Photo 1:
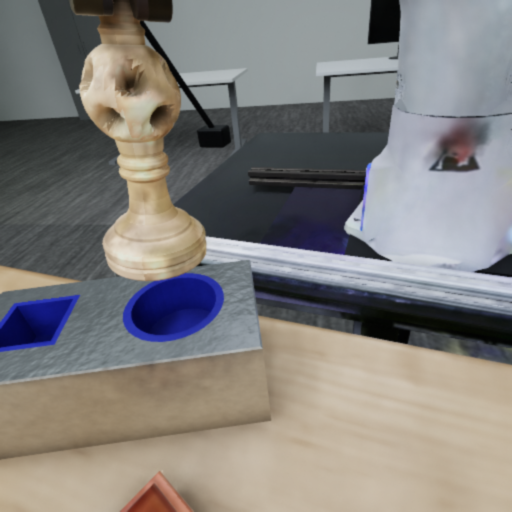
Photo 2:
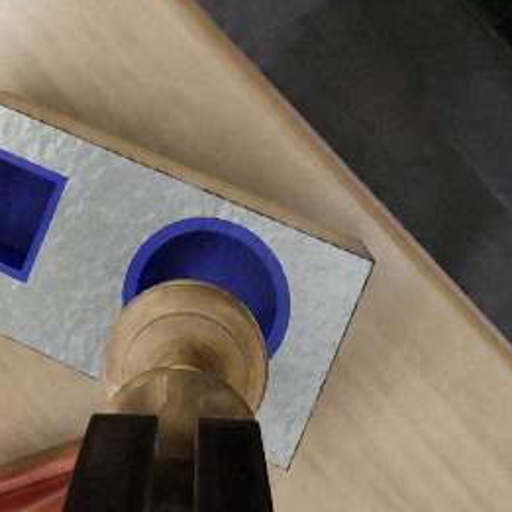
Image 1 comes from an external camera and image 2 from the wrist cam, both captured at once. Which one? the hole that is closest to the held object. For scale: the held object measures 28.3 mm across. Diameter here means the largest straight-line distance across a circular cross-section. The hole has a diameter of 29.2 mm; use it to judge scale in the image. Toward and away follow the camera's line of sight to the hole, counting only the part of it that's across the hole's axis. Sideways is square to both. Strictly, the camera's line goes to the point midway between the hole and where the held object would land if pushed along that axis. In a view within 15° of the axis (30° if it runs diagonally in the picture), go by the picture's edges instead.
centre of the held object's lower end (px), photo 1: x=158, y=254
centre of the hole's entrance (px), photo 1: x=174, y=303
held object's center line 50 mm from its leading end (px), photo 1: x=128, y=59
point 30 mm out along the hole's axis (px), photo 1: x=151, y=228
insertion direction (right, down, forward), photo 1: [0.09, 0.83, 0.56]
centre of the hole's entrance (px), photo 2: x=204, y=301
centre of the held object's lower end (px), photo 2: x=186, y=357
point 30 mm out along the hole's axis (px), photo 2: x=185, y=334
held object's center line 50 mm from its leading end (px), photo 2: x=178, y=482
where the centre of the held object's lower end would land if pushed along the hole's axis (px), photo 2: x=201, y=327
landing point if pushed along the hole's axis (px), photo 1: x=176, y=313
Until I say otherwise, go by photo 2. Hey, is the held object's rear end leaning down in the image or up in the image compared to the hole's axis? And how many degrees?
down, 2°
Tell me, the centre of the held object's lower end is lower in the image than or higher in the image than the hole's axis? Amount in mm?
lower, 5.4 mm
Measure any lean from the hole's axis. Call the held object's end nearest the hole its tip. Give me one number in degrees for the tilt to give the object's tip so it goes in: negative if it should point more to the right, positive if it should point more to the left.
-7°
